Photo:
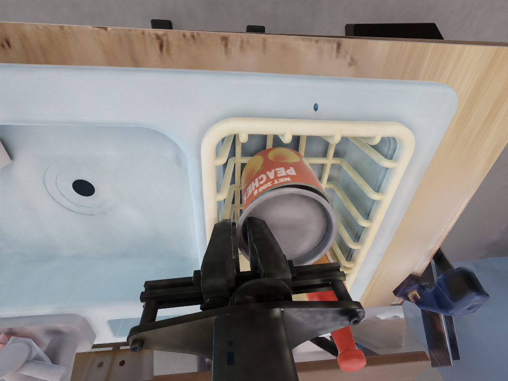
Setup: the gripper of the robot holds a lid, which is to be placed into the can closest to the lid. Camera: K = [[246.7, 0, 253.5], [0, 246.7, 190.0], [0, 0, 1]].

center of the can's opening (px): (288, 220)
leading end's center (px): (284, 226)
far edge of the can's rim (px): (296, 248)
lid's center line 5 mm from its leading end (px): (286, 231)
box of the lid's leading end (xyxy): [240, 187, 328, 259]
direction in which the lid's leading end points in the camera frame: [-0.07, -0.47, 0.88]
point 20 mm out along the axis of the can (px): (295, 241)
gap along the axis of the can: 7.7 mm
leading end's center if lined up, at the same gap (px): (291, 227)
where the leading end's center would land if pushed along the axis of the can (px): (282, 219)

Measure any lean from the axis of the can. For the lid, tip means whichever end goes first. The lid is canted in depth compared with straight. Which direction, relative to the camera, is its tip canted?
Away from the camera

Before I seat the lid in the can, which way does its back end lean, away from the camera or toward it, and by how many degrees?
Toward the camera, by 7 degrees.

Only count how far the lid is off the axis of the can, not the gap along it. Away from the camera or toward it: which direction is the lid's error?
Toward the camera.
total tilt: 7°
